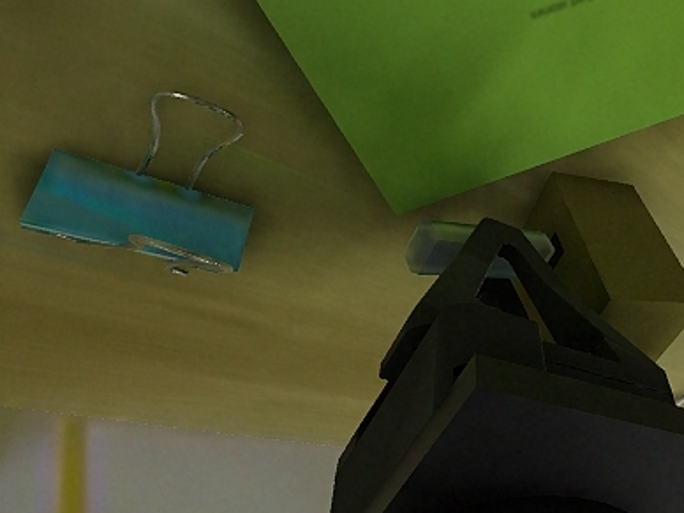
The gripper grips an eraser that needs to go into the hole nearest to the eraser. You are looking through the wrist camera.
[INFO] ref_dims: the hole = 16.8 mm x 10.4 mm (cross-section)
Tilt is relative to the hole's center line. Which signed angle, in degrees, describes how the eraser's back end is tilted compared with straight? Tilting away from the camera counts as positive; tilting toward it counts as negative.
-10°

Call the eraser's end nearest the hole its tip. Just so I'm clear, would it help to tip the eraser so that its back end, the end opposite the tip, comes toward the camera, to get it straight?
No

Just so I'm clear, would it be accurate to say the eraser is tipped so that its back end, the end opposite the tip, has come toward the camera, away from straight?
Yes
